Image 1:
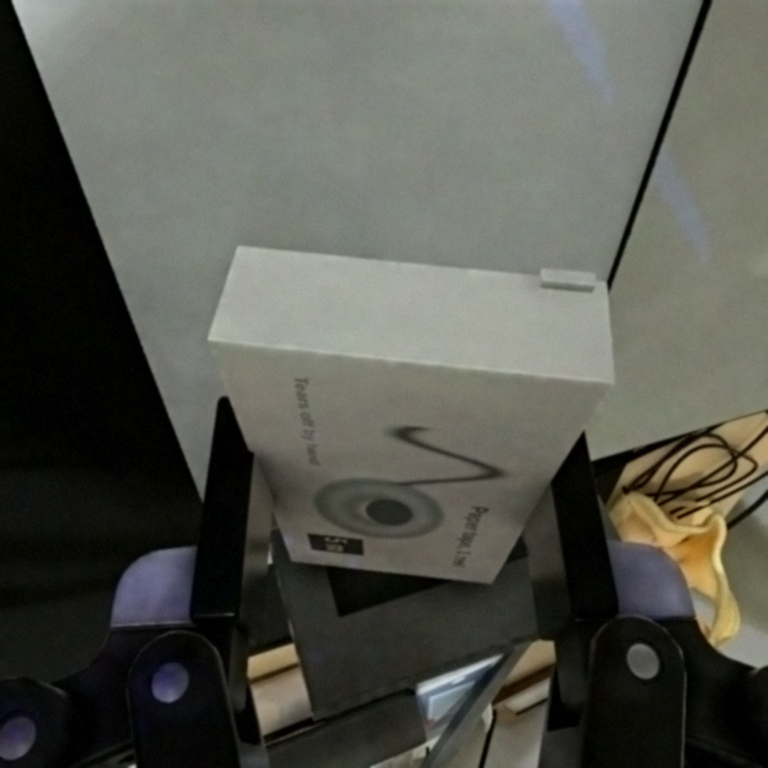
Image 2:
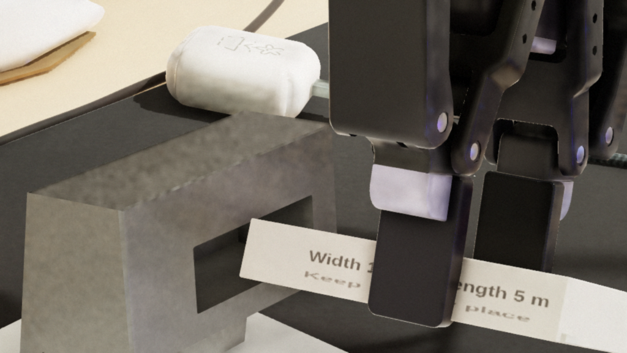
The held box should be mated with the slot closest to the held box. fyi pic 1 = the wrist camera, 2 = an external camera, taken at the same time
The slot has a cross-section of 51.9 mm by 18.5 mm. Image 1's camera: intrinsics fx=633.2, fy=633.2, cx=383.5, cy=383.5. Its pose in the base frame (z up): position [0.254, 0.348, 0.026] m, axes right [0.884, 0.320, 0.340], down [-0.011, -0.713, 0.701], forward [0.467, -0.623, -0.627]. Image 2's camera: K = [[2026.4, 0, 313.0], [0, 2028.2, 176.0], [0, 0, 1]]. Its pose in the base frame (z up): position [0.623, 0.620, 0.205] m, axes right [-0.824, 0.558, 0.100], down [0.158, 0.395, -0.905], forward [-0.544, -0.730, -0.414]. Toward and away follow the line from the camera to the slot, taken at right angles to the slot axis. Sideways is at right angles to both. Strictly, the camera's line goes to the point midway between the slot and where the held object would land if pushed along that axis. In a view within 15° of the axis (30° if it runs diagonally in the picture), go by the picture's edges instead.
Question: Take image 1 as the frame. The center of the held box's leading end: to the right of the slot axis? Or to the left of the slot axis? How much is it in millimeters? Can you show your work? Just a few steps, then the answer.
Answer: Leading end at (394, 541), slot at (425, 550)
Gap along the axis ≈ 6.1 mm
Pushed straight in, it lands at (392, 548)
Its miss has a component of 32.0 px to the left
Scale that way ≈ 3.91 px/mm
Offset = 32.0 / 3.91 = 8.2 mm
So: 8.2 mm left
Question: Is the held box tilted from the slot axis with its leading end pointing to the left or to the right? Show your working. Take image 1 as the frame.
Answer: Leading end at (394, 541)
50 mm back along its center line: (403, 456)
If it were straight, that would be at (421, 457)
The difference has a component of 17.0 px to the left
At about 5.51 px/mm, that's 17.0 / 5.51 = 3.1 mm
Its tail end leans asin(3.1 / 50) = 4° that way, so its leading end points to the right
So: Right
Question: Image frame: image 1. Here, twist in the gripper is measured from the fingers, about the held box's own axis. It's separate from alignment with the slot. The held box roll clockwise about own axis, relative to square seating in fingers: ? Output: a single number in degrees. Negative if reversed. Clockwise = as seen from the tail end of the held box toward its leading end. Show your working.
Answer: Across its leading end, its midline runs from (297, 530) to (492, 552)
Square in the fingers, that would run from (295, 542) to (492, 540)
So it's rolled about 7° clockwise
So: 7
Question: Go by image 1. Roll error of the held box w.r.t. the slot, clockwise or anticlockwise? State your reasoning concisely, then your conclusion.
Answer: Across its leading end, its midline runs from (297, 530) to (492, 552)
Matched to the slot, that would run from (298, 572) to (484, 512)
So it's rolled about 24° clockwise
So: Clockwise
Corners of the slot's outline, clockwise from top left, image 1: (318, 545), (501, 491), (530, 555), (339, 617)
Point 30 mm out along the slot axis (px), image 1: (444, 510)
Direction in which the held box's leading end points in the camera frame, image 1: [-0.02, 0.52, 0.85]
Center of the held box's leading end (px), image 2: (293, 257)
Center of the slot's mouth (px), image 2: (256, 252)
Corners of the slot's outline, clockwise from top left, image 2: (192, 247), (311, 194), (315, 256), (197, 314)
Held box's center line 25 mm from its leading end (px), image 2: (370, 273)
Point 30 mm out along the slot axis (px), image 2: (345, 270)
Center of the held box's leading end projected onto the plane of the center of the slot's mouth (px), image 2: (275, 254)
